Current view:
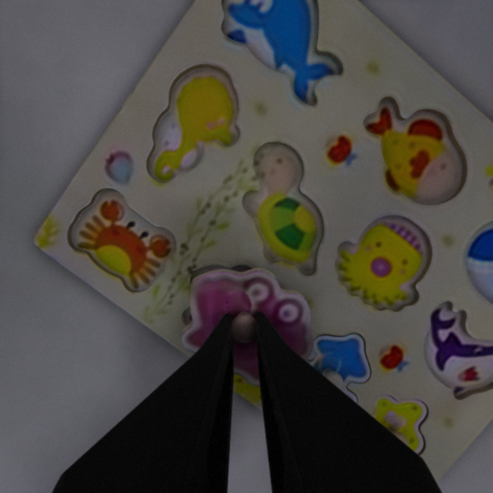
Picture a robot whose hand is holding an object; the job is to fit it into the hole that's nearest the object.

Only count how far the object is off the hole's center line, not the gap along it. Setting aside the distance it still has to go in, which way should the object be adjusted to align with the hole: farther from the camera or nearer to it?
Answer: Farther

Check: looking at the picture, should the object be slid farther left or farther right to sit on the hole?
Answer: Farther left

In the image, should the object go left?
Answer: Yes

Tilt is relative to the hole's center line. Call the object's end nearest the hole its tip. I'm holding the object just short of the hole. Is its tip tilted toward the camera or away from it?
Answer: Toward the camera.

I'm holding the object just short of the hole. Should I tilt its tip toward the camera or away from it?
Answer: Away from the camera.
